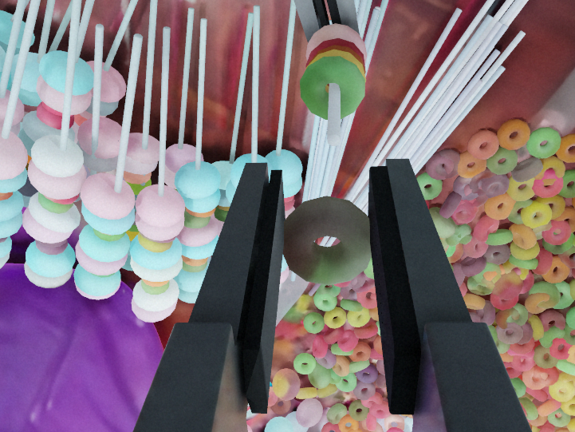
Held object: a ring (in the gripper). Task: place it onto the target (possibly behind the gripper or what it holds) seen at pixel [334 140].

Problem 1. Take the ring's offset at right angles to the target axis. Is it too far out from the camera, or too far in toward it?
Too far out from the camera, 5.1 mm.
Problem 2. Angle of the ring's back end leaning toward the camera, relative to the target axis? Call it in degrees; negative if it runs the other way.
-0.2
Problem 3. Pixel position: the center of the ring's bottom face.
[327, 230]
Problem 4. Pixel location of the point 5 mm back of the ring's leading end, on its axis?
[327, 245]
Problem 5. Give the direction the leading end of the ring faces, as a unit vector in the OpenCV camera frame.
[0.07, -0.58, 0.81]
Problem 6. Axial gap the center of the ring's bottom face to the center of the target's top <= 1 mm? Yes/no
no
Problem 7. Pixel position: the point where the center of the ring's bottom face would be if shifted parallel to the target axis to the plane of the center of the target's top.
[327, 160]
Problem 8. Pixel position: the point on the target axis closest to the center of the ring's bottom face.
[335, 208]
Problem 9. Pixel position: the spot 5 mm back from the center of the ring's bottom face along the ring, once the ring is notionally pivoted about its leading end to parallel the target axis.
[327, 245]
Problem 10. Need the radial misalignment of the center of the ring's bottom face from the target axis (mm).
5.3
